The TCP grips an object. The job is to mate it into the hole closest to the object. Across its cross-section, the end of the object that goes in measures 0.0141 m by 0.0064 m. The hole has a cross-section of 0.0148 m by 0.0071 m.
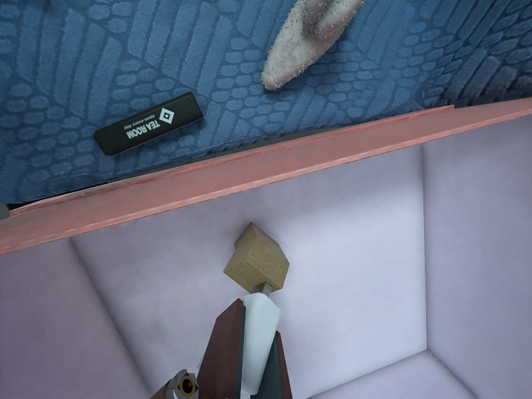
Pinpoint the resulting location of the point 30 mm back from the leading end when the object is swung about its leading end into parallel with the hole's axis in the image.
(247, 326)

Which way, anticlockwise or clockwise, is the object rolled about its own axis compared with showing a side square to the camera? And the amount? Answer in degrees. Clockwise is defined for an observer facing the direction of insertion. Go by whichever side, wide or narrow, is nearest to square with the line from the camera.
Clockwise, 35.7°

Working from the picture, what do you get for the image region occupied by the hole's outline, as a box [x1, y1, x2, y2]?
[254, 281, 272, 291]

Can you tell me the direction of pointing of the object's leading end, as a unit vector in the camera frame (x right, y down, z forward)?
[0.33, -0.53, 0.78]

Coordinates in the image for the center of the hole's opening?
(263, 286)

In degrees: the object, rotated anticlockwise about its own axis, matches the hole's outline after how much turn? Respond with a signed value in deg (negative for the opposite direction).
8.9

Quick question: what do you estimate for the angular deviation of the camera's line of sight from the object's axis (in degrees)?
57.9°

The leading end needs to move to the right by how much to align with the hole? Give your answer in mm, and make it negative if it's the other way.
0.4

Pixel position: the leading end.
(262, 286)

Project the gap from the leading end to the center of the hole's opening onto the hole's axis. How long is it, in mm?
1.3 mm

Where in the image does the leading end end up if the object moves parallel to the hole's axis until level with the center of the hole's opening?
(263, 284)
